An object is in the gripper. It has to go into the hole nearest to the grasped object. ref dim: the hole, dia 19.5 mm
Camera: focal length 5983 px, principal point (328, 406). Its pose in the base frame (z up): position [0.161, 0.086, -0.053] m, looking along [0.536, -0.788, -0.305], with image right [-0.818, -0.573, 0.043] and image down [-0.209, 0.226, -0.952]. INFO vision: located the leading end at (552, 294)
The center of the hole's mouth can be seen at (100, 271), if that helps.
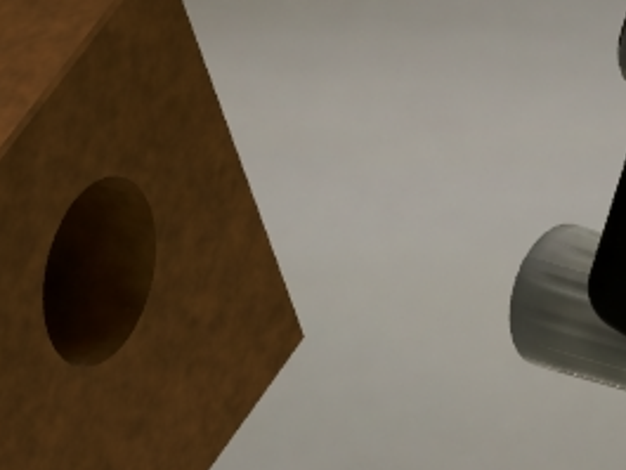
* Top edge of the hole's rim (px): (122, 176)
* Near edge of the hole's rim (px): (47, 260)
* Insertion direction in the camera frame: [-0.83, -0.20, 0.51]
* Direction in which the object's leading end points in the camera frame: [-0.77, -0.24, 0.60]
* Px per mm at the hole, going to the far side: 5.5
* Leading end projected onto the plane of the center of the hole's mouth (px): (166, 207)

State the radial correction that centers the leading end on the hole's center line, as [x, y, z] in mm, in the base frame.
[-0.3, 11.2, -4.3]

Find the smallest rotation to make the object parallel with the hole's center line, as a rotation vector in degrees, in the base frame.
[0, 1, 6]

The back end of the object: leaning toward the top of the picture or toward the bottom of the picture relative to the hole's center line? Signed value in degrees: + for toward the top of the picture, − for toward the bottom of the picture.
-3

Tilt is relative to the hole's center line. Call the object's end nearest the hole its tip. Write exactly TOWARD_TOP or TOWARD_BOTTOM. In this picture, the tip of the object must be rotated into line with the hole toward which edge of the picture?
TOWARD_BOTTOM

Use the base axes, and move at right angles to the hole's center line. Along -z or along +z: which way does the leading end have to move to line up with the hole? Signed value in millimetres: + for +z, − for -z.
-4

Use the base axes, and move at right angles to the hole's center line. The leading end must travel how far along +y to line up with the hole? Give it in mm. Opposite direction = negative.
11

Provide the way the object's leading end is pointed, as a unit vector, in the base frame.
[1.00, -0.08, 0.01]

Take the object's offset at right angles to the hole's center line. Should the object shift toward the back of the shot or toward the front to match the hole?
Toward the front

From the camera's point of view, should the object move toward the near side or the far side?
Toward the near side.

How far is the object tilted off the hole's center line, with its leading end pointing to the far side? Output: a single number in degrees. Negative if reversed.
6

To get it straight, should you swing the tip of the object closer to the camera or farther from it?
closer
